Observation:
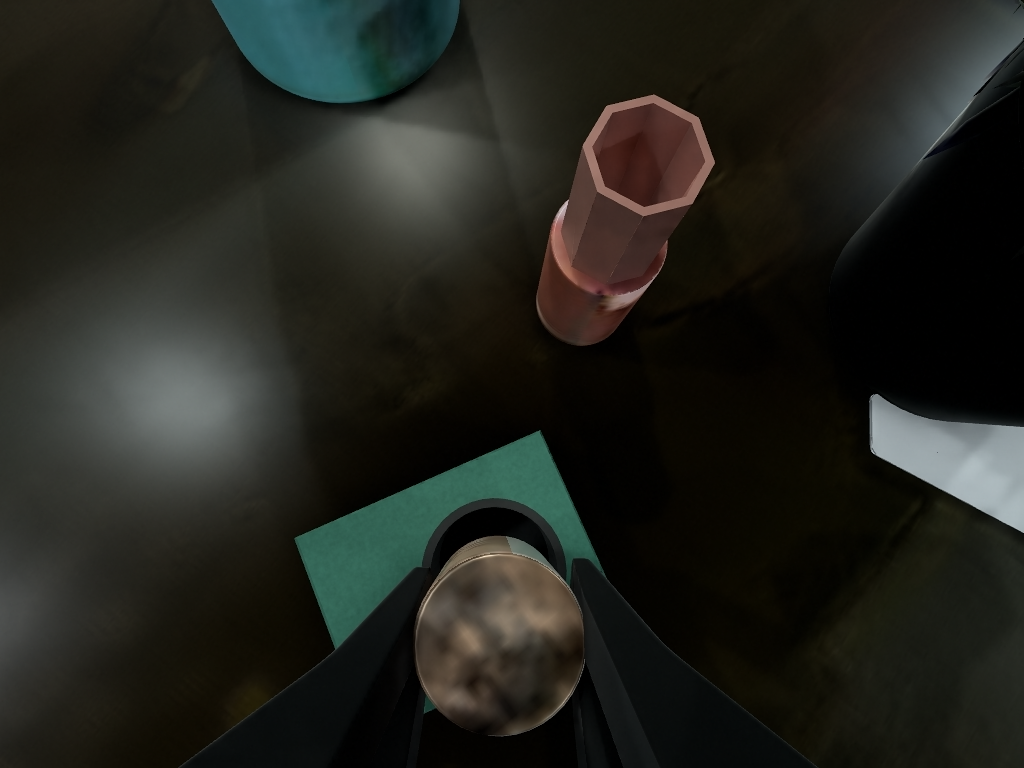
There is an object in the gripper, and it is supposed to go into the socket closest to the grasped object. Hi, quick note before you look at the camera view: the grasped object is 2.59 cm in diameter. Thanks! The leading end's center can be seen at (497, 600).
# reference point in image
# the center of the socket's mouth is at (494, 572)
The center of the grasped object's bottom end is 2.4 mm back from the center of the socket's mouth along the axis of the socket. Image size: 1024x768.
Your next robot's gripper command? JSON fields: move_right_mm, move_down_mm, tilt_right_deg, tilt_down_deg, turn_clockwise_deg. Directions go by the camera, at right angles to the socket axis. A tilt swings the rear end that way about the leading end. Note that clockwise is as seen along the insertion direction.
{"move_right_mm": -0.7, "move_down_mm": -5.3, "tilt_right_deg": 0, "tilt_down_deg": 1, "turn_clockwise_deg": 0}
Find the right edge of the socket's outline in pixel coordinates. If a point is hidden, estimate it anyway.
(557, 571)
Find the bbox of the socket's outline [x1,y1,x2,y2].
[430, 507, 557, 639]
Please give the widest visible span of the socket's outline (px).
132 px
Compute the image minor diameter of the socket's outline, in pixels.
126 px
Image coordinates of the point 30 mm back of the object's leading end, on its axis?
(499, 633)
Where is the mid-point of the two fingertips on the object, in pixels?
(501, 590)
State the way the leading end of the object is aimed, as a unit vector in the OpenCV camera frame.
[-0.04, 0.18, 0.98]
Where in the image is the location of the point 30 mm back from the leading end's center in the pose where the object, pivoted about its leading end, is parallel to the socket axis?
(498, 635)
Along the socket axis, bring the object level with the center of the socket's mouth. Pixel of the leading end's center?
(497, 598)
